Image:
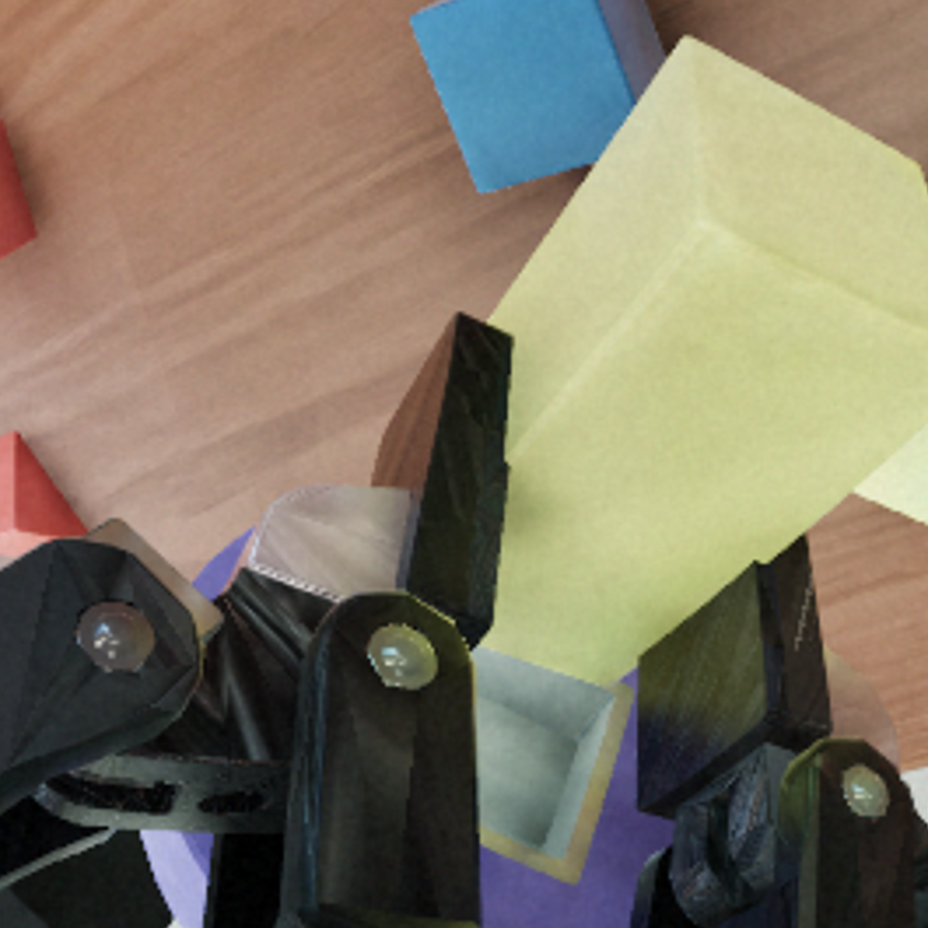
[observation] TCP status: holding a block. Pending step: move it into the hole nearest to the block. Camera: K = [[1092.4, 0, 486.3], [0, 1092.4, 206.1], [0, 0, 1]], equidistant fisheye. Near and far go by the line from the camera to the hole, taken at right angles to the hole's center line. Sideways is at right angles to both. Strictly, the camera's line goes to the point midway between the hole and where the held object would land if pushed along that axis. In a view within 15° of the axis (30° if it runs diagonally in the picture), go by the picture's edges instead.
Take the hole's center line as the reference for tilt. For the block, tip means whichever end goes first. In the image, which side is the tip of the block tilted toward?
Left
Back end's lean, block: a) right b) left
a
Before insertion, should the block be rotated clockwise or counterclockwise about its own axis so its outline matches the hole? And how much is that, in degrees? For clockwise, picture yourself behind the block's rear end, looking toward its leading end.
Clockwise, 15.3°
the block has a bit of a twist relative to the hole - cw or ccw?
ccw
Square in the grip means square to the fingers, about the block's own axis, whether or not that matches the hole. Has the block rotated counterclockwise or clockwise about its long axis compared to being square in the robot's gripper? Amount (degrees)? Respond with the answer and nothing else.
Counterclockwise, 1.3°
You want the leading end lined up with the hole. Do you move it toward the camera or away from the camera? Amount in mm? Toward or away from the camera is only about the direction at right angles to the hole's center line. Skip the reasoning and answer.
Toward, 2.6 mm
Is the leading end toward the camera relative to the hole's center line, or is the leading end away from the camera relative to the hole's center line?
Away
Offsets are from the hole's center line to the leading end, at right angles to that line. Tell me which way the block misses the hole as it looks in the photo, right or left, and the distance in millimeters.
Left, 9.4 millimeters
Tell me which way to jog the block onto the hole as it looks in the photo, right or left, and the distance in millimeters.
Right, 9.4 millimeters
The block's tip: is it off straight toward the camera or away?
Away, by 6.2°.
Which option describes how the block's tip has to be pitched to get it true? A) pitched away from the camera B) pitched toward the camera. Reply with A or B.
B
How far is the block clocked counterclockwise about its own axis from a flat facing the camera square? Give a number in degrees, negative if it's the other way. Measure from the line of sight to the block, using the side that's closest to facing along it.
+28.9
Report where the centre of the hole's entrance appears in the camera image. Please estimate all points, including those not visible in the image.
[492, 727]
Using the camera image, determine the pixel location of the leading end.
[510, 549]
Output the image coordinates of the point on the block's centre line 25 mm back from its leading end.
[621, 430]
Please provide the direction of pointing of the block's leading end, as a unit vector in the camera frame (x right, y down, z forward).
[-0.44, 0.69, 0.58]
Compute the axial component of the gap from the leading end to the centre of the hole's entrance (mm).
27.6 mm
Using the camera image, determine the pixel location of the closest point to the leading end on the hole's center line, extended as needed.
[573, 602]
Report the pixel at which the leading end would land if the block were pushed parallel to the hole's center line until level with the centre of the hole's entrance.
[438, 679]
